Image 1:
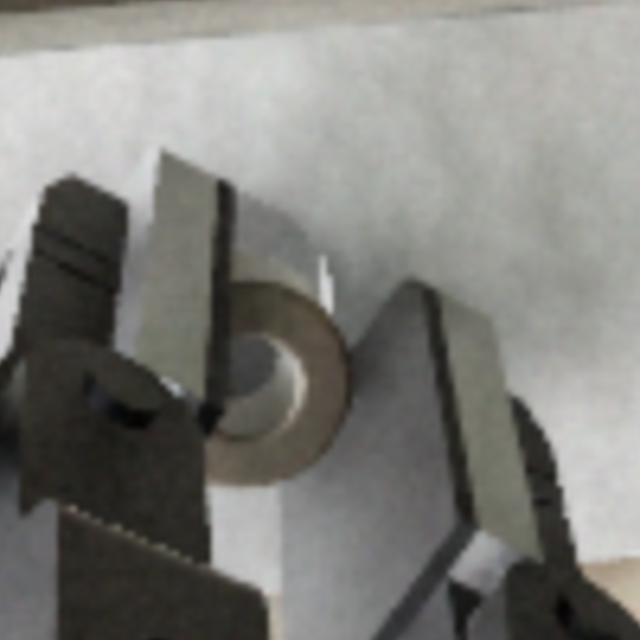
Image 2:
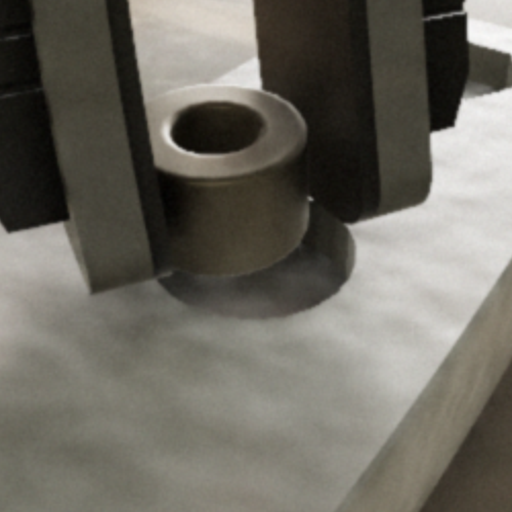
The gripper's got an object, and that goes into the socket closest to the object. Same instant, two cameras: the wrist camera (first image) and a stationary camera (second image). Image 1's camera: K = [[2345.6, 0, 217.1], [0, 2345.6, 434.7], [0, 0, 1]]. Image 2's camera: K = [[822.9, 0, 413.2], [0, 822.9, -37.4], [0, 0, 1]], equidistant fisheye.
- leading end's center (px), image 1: x=229, y=351
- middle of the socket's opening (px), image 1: x=208, y=312
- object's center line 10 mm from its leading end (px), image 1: x=245, y=385
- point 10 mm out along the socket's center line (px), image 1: x=218, y=344
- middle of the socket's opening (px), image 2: x=251, y=247
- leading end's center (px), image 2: x=220, y=220
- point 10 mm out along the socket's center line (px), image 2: x=250, y=162
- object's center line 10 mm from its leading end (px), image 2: x=214, y=133
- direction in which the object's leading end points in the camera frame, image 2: [-0.07, 0.93, 0.35]
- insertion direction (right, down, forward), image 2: [-0.09, 0.94, 0.32]
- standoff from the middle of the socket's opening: 0.0029 m
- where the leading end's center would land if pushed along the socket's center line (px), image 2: x=221, y=243
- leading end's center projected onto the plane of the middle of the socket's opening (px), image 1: x=226, y=342

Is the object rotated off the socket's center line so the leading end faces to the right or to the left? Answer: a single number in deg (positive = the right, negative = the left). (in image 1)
-1.9

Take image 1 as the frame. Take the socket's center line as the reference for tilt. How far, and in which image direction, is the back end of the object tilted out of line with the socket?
1.9° to the right
